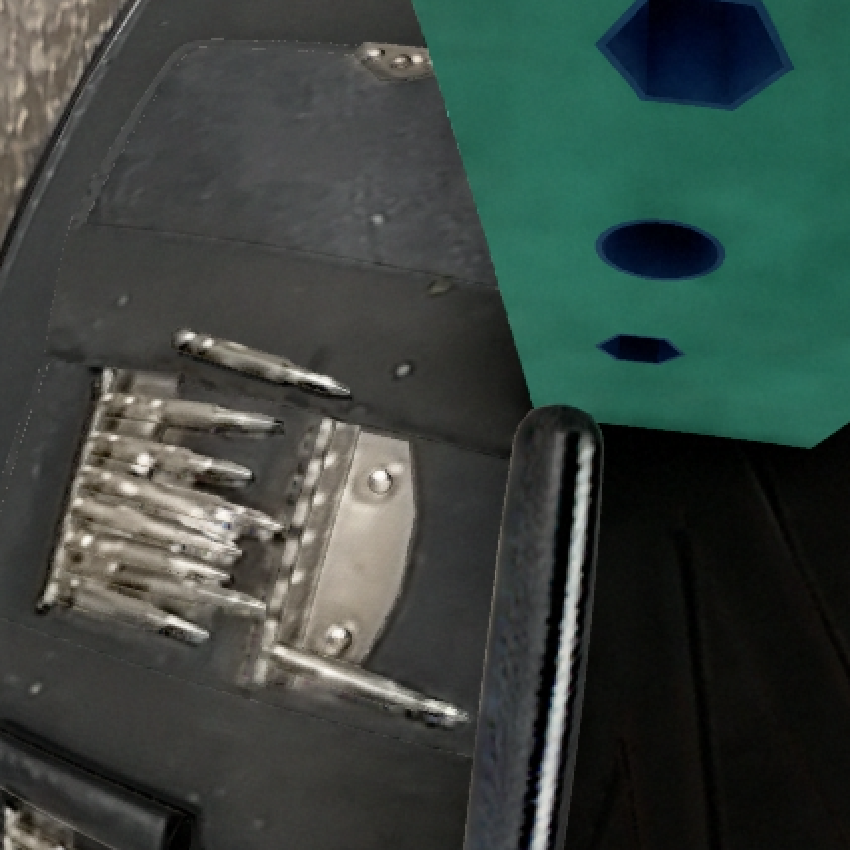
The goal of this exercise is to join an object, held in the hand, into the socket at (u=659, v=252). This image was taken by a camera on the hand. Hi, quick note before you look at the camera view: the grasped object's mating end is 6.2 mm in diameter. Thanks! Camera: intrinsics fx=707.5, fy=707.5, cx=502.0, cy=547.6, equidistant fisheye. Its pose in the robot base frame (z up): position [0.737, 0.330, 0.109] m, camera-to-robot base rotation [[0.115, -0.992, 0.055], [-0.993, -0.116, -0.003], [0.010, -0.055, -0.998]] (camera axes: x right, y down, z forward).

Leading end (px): (563, 403)
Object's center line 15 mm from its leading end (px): (537, 651)
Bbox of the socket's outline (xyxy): [601, 223, 718, 278]
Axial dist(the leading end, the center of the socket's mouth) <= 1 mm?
No
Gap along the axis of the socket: 1.6 cm
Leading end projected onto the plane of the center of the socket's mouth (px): (584, 182)
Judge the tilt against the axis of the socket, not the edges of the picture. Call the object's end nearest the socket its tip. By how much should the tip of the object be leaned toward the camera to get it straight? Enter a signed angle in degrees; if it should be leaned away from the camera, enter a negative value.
-5°
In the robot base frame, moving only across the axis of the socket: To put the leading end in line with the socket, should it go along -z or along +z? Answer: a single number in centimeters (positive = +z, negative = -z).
-0.8
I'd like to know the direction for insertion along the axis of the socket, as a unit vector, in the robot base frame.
[1.00, 0.00, 0.00]
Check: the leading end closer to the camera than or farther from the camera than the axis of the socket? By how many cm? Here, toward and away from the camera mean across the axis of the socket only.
0.9 cm closer
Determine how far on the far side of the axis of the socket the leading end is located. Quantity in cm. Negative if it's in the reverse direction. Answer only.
-0.9
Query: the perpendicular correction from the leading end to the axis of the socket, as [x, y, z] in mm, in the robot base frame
[0.0, -7.0, -8.5]
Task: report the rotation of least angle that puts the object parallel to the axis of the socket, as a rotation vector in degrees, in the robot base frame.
[0, 5, -1]
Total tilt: 5°
